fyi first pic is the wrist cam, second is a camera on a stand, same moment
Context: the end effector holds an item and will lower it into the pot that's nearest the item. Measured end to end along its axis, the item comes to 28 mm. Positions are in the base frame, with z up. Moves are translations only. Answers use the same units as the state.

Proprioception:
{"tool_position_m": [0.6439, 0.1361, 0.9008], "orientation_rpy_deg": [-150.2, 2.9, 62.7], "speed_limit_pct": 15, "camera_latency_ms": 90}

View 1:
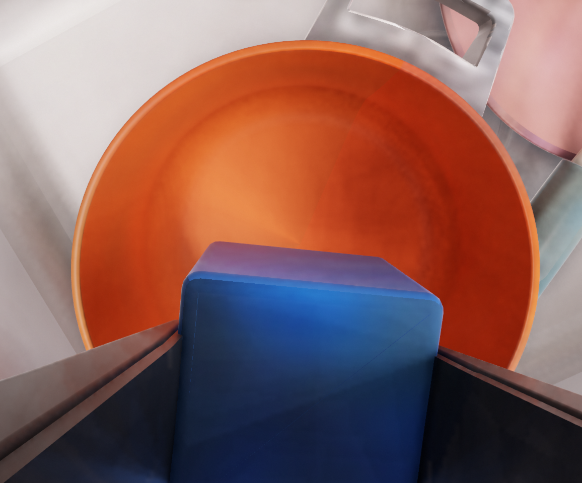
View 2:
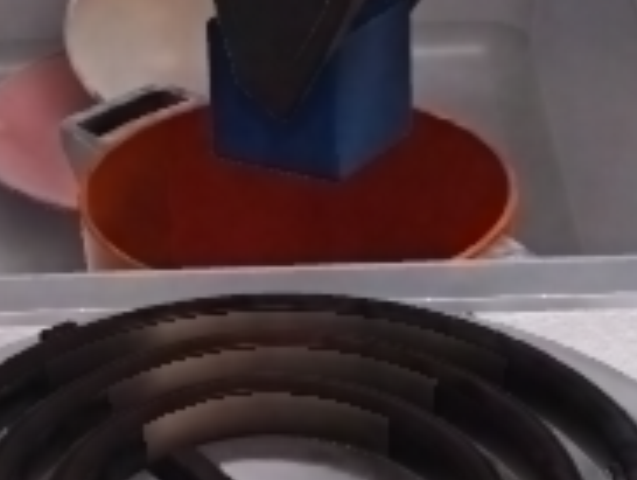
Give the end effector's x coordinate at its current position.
0.6439 m
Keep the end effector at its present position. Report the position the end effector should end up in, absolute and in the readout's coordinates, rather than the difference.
[0.6439, 0.1361, 0.9008]
